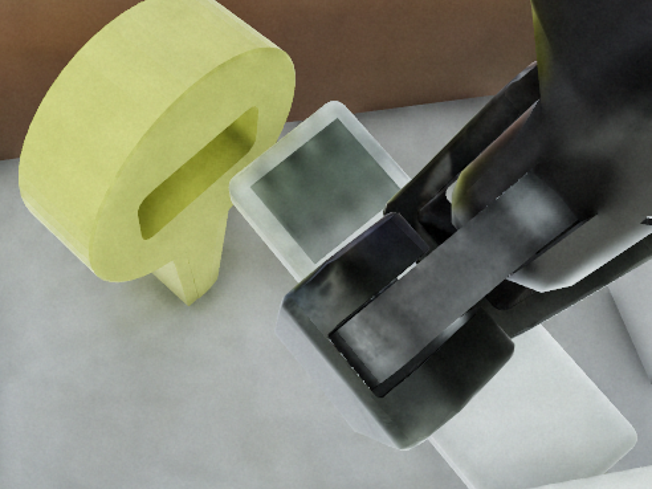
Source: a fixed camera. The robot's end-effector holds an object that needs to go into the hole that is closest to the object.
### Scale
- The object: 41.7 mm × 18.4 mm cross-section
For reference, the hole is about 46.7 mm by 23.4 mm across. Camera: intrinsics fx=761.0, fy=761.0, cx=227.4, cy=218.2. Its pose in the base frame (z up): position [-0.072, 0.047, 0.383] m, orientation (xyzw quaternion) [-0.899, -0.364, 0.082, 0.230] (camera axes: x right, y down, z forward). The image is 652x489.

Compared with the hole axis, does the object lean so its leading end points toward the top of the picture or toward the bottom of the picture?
up

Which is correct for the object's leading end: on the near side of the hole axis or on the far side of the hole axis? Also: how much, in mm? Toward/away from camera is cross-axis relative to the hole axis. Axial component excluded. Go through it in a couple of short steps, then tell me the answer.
Leading end at [279, 145], hole at [200, 173]
Gap along the axis ≈ 8.3 mm
Pushed straight in, it lands at [258, 129]
Its miss has a component of 17.5 px to the far side
Scale that way ≈ 1.27 px/mm
Offset = 17.5 / 1.27 = 13.8 mm
Final answer: far side, 13.8 mm

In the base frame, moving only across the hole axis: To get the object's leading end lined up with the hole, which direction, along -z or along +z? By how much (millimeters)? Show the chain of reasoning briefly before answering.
Move toward the bottom of the picture ≈ 20.2 mm, along [0.00, -0.90, -0.44]
Move to the far side ≈ -13.8 mm, along [0.00, 0.44, -0.90]
z: 20.2 × -0.44 + -13.8 × -0.9 = 3.5 mm
Final answer: +z, 3.5 mm

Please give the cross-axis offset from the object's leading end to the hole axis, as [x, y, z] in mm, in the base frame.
[0.0, -24.2, 3.4]

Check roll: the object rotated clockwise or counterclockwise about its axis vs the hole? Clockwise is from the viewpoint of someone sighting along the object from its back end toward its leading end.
counterclockwise

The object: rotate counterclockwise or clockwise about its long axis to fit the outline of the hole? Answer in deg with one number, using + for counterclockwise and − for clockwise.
-14

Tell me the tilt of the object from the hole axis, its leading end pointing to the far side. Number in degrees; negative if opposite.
-6

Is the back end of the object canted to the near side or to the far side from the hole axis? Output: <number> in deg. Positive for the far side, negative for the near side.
6

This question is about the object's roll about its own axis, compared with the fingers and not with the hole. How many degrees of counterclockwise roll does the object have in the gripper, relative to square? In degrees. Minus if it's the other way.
20

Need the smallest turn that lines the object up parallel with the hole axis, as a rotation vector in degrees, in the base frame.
[0, -10, 7]

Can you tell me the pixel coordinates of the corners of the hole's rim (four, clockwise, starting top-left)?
[135, 204], [259, 99], [255, 146], [143, 245]

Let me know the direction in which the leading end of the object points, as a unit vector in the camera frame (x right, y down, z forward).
[-0.62, -0.76, 0.19]

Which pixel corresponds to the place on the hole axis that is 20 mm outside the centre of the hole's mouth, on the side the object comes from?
[253, 217]

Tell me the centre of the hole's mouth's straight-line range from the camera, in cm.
21.4 cm
